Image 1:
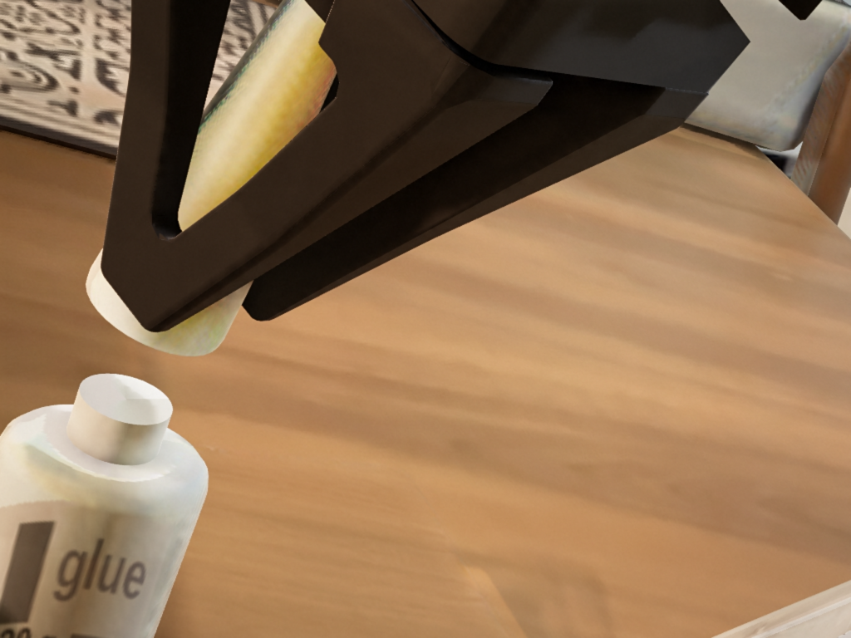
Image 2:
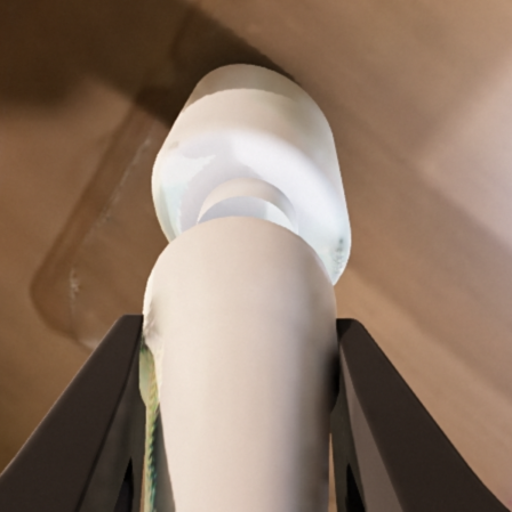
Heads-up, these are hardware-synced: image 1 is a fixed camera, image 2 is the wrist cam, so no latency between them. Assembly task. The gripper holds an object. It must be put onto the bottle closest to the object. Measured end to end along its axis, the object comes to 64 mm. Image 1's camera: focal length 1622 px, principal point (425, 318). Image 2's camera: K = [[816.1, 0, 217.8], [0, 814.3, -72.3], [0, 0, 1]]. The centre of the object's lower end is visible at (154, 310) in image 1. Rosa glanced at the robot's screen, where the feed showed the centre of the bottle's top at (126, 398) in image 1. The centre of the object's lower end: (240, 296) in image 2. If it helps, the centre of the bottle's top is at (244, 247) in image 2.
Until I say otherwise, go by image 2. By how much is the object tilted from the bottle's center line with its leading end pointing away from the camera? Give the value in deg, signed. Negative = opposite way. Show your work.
If it were straight, the object would be seen about 27° from end-on
It's seen about 37° from end-on
Its back end leans 37 - 27 = 10° farther from the camera, so its leading end points closer to the camera
So: -10
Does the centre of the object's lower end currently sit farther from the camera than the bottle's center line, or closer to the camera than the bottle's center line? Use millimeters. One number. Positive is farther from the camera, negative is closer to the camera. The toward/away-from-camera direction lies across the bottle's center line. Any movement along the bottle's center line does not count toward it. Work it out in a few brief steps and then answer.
Image 2: leading end at (240, 296), bottle at (244, 247)
Image 1: leading end at (154, 310), bottle at (126, 398)
Let g be the gap along the axis, d the offset away from image 2's camera, and s the offset to the right in image 2
s ≈ 0.4 mm
In image 2 it looks 6.0 mm out along the axis: 0.41 g + 0.91 d = 6.0
In image 1 it looks 14.8 mm out along the axis: 0.88 g - 0.34 d + 0.33 s = 14.8
Solving: g = 16.4 mm, d = -0.8 mm
So: -0.8
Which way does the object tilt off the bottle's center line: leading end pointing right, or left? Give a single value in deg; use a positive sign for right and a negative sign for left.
-4
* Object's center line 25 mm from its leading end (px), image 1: (223, 186)
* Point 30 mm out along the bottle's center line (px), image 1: (179, 238)
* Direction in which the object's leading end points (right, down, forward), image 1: [-0.49, 0.77, 0.41]
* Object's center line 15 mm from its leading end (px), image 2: (237, 384)
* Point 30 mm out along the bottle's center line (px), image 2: (228, 360)
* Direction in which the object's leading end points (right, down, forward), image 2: [0.05, -0.21, 0.98]
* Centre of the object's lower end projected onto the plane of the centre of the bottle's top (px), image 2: (248, 243)
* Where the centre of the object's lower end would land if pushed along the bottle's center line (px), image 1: (126, 396)
